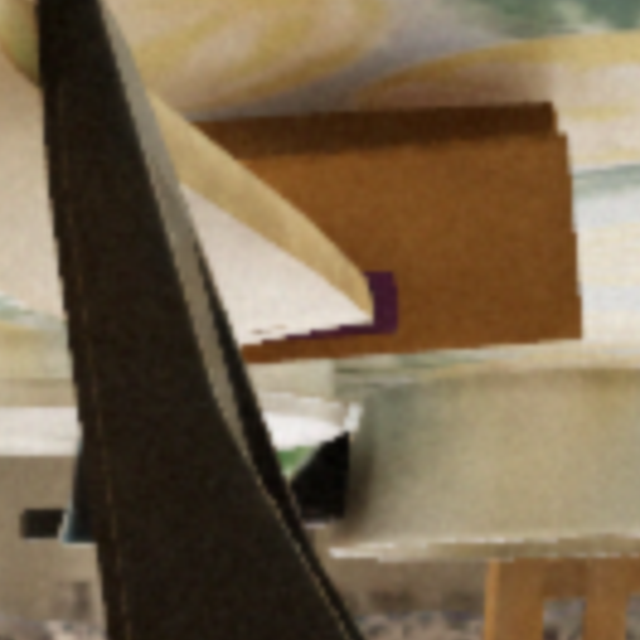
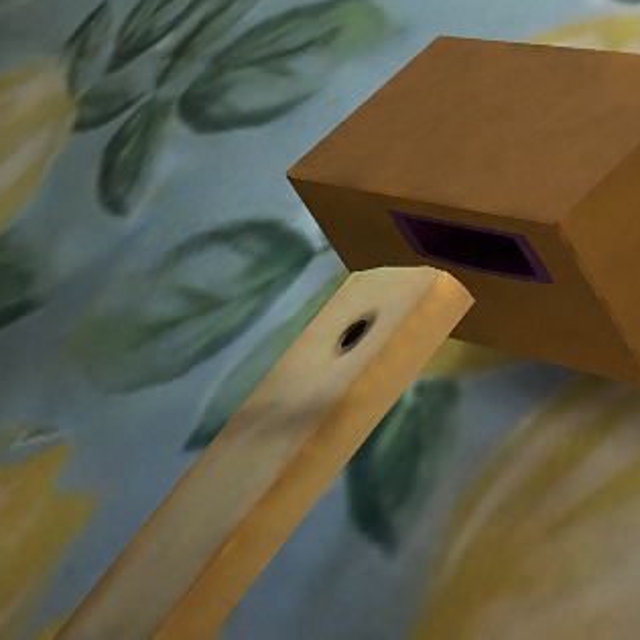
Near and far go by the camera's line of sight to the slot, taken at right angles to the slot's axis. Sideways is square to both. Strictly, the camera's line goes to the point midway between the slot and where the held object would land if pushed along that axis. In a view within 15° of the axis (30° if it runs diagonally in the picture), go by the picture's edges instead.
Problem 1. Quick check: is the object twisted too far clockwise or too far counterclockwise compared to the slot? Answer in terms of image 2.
counterclockwise
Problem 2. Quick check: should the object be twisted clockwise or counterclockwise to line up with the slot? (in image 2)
clockwise
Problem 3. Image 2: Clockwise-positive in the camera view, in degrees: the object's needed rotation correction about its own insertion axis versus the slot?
7.4°
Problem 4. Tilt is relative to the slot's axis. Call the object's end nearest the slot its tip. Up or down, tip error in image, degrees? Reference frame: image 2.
Up 7.5°
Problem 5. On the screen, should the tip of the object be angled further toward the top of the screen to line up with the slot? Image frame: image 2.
No
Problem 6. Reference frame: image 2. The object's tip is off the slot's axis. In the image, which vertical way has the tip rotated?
Up
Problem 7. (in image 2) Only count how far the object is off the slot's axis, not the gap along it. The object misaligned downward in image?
No
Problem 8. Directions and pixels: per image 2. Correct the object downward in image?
Yes
